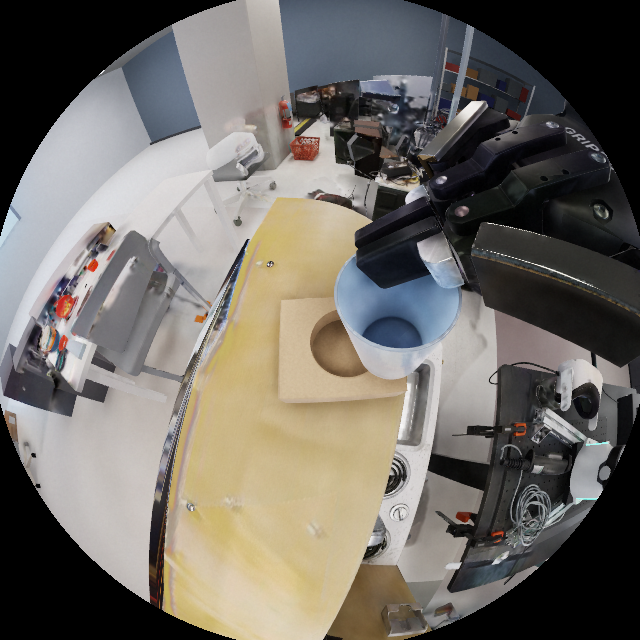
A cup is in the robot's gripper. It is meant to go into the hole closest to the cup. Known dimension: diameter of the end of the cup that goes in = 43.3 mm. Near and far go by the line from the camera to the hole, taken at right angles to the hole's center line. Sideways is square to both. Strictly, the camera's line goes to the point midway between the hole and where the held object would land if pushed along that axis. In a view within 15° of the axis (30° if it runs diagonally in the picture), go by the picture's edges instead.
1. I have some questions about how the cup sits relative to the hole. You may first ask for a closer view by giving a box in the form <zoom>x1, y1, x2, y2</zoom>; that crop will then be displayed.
<zoom>250, 230, 480, 460</zoom>
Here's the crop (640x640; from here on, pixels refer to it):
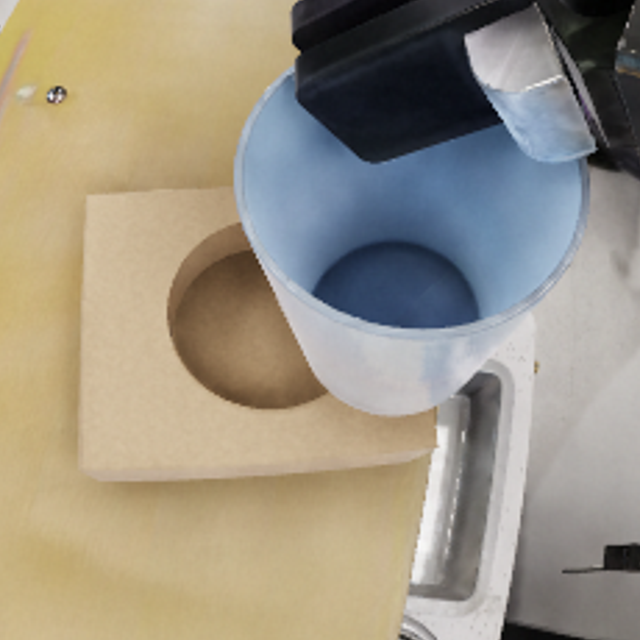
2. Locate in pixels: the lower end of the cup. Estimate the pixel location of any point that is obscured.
(393, 324)
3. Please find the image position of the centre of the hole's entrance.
(269, 308)
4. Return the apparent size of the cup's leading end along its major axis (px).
183 px
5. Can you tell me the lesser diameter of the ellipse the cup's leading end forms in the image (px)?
175 px
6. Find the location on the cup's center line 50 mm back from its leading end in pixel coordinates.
(408, 215)
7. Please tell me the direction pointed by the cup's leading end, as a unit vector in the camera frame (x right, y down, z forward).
[0.24, 0.43, 0.87]
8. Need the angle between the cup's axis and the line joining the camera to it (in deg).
19°
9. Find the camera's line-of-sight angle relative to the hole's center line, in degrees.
21°
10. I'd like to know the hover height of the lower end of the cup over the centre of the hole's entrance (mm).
4.0 mm
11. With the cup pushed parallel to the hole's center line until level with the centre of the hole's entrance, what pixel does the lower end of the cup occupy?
(389, 330)
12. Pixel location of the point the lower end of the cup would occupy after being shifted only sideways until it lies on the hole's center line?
(270, 302)
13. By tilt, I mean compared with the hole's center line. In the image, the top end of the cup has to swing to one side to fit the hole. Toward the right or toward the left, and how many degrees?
Toward the right, 10°
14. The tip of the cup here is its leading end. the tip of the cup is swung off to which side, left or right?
right
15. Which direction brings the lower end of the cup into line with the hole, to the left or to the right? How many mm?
Left, 27.2 mm
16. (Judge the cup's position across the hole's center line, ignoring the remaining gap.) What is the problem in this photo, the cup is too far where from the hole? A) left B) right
B
